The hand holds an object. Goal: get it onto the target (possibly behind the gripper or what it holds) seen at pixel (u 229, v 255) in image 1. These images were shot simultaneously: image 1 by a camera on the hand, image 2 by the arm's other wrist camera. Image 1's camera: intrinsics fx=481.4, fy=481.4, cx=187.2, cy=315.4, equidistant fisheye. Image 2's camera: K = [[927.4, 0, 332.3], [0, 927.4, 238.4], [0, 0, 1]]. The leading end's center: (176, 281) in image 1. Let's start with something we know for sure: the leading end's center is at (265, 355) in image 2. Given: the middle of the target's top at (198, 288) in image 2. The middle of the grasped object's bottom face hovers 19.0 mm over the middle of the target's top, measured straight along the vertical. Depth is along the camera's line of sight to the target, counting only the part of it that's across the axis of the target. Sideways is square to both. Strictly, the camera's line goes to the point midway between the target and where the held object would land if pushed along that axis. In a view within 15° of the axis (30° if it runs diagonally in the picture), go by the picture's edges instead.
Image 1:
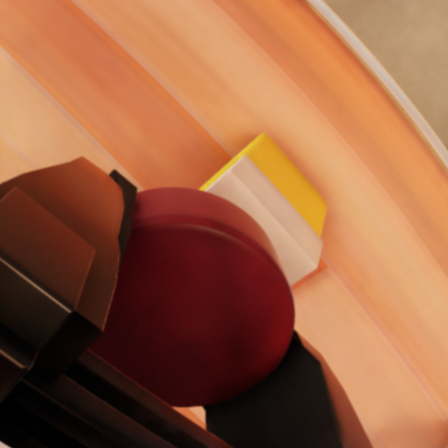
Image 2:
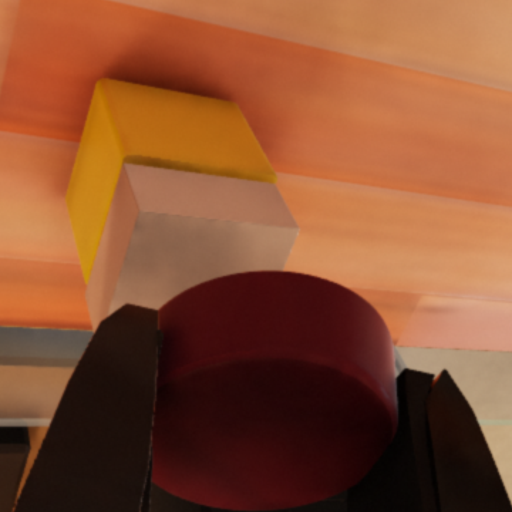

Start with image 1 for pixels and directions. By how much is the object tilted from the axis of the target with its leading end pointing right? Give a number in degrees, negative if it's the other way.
-15
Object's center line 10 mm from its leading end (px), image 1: (172, 310)
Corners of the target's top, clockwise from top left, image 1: (146, 245), (230, 168), (319, 268), (227, 329)
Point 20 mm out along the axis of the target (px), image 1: (202, 300)
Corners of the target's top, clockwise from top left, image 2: (138, 209), (302, 227), (249, 354), (95, 348)
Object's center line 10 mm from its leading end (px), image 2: (267, 406)
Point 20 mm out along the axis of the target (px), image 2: (229, 368)
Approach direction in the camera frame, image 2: [-0.34, -0.59, 0.73]
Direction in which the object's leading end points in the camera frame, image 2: [-0.07, -0.69, 0.72]
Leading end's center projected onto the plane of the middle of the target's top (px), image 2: (234, 281)
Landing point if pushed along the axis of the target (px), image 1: (205, 241)
